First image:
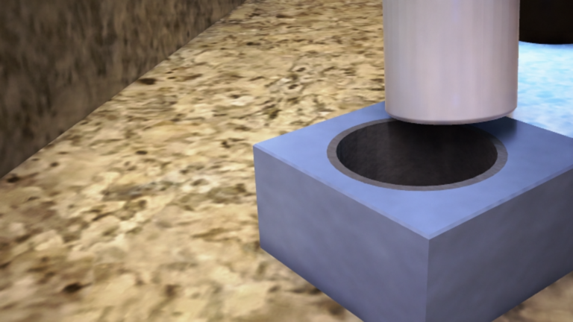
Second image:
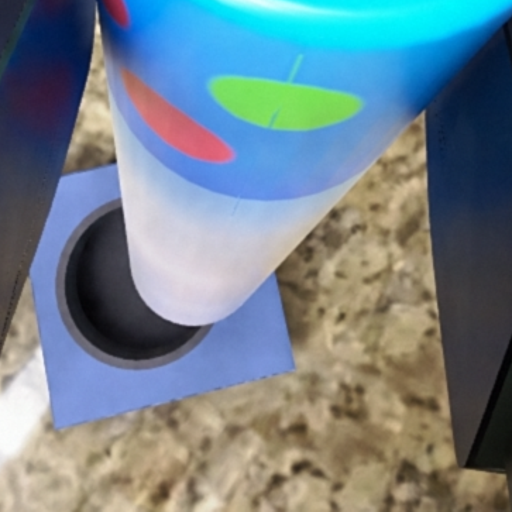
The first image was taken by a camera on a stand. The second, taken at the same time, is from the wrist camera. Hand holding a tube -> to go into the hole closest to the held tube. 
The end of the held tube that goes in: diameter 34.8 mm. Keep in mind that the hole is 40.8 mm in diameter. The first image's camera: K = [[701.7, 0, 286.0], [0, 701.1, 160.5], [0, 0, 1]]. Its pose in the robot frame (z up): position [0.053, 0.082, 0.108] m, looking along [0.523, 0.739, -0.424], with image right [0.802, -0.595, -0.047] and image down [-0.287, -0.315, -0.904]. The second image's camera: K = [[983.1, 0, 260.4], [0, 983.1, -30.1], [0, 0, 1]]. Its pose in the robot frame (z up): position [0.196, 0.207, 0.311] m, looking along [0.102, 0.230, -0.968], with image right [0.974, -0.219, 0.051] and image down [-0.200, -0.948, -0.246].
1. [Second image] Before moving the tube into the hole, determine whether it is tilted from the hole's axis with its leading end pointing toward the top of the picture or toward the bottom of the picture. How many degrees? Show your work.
Leading end at (195, 257)
50 mm back along its center line: (201, 227)
If it were straight, that would be at (192, 265)
The difference has a component of 38.6 px toward the top of the picture
At about 4.77 px/mm, that's 38.6 / 4.77 = 8.1 mm
Its back end leans asin(8.1 / 50) = 9° that way, so its leading end points toward the bottom of the picture
Final answer: down, 9°
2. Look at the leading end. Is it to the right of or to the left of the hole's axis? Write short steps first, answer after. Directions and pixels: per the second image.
Leading end at (195, 257), hole at (141, 280)
Gap along the axis ≈ 5.6 mm
Pushed straight in, it lands at (195, 256)
Its miss has a component of 54.4 px to the right
Scale that way ≈ 3.71 px/mm
Offset = 54.4 / 3.71 = 14.7 mm
Final answer: right
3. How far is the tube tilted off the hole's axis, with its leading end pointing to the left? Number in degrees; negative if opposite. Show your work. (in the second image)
Leading end at (195, 257)
50 mm back along its center line: (201, 227)
If it were straight, that would be at (192, 265)
The difference has a component of 8.7 px to the right
At about 4.6 px/mm, that's 8.7 / 4.6 = 1.9 mm
Its back end leans asin(1.9 / 50) = 2° that way, so its leading end points to the left
Final answer: 2
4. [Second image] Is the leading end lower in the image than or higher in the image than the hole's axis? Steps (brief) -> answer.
Leading end at (195, 257), hole at (141, 280)
Gap along the axis ≈ 5.6 mm
Pushed straight in, it lands at (195, 256)
Its miss has a component of 23.4 px toward the top of the picture
Scale that way ≈ 3.87 px/mm
Offset = 23.4 / 3.87 = 6.0 mm
Final answer: higher
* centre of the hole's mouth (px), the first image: (415, 149)
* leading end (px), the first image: (449, 111)
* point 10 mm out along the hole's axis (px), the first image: (416, 113)
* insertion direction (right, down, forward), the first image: [0.05, 0.90, 0.42]
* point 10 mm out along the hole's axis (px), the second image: (138, 282)
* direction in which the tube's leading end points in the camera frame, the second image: [-0.09, 0.40, 0.91]
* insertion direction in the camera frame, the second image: [-0.05, 0.25, 0.97]
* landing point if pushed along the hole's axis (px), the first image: (448, 130)
